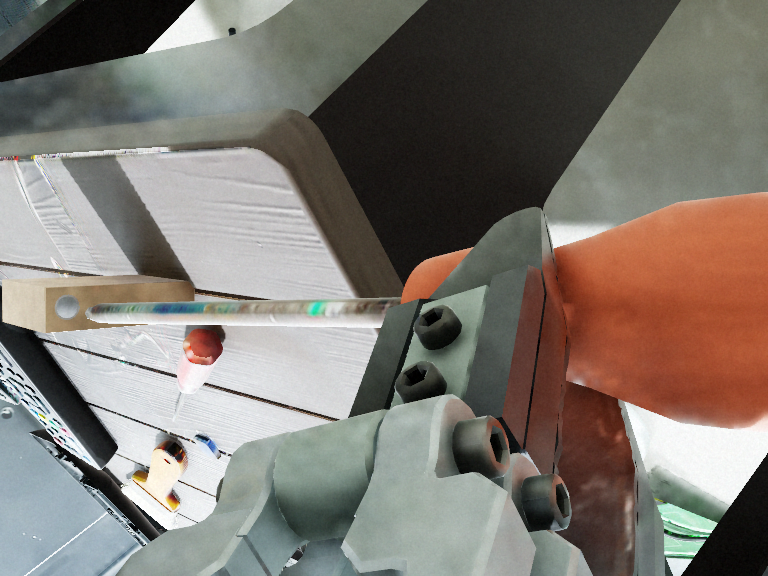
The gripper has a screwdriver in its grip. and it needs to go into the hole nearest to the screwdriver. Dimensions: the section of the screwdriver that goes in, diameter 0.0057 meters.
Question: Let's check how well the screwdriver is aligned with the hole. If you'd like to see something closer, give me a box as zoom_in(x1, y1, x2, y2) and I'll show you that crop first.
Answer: zoom_in(30, 270, 150, 390)
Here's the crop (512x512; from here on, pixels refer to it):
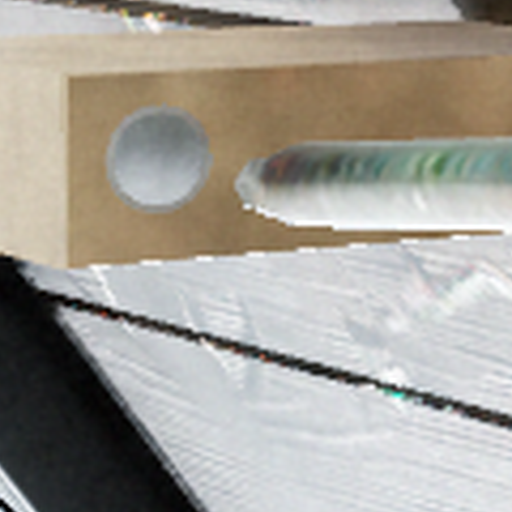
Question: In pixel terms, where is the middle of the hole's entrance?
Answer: (159, 158)
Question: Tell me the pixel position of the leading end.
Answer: (240, 184)
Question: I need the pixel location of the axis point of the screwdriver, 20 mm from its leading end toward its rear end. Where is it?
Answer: (372, 184)
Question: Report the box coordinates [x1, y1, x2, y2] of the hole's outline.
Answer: [113, 112, 204, 205]
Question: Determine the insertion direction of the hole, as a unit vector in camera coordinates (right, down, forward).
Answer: [-0.71, -0.08, 0.70]
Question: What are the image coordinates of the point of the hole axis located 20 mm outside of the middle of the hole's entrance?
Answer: (290, 187)
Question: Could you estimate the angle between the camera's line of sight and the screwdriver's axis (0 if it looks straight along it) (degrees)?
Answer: 24
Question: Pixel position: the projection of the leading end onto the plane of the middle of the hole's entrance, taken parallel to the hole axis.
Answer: (177, 170)
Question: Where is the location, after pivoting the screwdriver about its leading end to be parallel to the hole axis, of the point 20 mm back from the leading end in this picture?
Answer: (380, 214)
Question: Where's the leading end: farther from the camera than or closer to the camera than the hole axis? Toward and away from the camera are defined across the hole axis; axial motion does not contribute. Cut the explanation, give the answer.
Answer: Farther
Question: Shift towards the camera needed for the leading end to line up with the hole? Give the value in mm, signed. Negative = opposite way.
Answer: 1.5
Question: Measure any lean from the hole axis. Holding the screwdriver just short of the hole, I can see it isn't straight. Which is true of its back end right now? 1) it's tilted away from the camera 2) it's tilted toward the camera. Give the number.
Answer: 2
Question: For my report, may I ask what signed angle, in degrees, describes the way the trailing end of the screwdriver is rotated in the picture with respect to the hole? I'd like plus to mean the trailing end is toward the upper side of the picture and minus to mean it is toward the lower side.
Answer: +5°
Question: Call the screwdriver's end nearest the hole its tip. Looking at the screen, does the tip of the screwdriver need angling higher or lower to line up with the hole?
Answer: Higher
